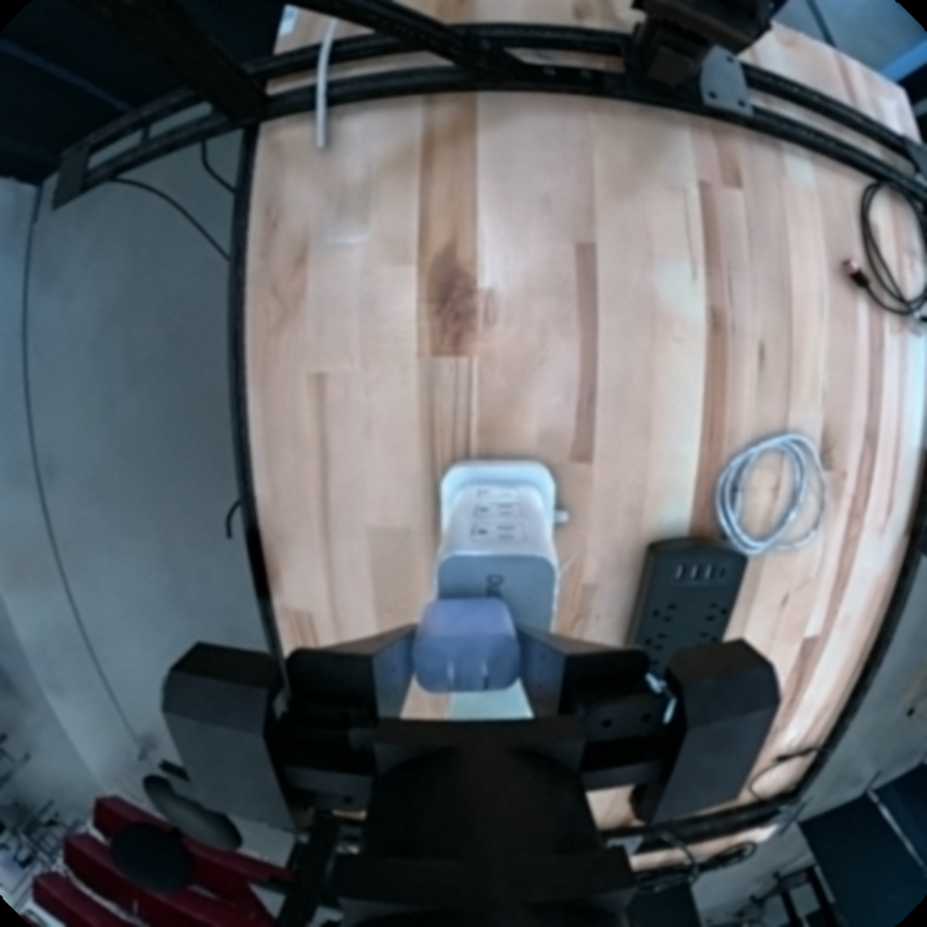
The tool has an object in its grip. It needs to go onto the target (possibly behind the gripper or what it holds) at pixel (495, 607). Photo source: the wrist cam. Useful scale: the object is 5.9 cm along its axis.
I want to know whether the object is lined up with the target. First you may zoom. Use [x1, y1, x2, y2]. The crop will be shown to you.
[270, 510, 630, 870]
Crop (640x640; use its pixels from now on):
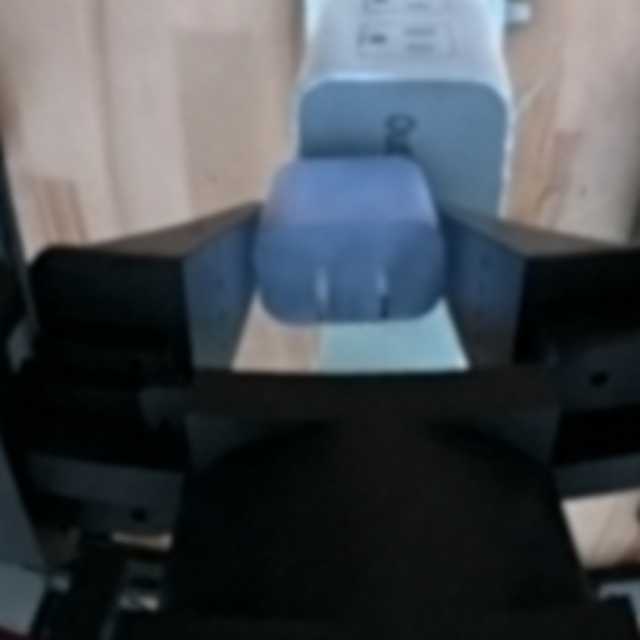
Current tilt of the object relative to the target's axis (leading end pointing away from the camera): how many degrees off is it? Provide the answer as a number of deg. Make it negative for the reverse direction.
+11
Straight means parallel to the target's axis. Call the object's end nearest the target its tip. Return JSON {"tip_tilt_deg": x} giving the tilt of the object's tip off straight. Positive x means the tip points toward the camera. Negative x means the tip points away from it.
{"tip_tilt_deg": -11}
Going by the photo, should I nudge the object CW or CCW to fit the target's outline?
Nudge it 2° CW.
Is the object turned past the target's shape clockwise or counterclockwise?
counterclockwise
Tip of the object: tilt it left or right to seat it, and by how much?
Right by 5°
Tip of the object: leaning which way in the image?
Left
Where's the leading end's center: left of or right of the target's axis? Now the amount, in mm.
left, 14.1 mm
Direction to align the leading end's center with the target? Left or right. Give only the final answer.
right
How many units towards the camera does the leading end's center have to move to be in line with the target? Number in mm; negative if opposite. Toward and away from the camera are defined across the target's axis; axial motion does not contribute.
+7.0
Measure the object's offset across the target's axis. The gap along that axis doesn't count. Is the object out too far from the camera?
Yes
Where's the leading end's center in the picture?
(346, 203)
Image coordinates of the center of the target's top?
(401, 172)
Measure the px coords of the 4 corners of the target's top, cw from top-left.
(289, 72), (517, 75), (500, 257), (297, 253)
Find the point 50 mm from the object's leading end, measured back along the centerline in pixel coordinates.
(351, 290)
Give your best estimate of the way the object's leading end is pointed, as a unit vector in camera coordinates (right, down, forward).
[-0.02, -0.03, 1.00]
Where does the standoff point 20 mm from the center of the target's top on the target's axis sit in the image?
(400, 212)
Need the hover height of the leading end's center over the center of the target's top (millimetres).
7.1 mm
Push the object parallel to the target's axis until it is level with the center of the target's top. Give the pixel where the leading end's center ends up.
(348, 189)
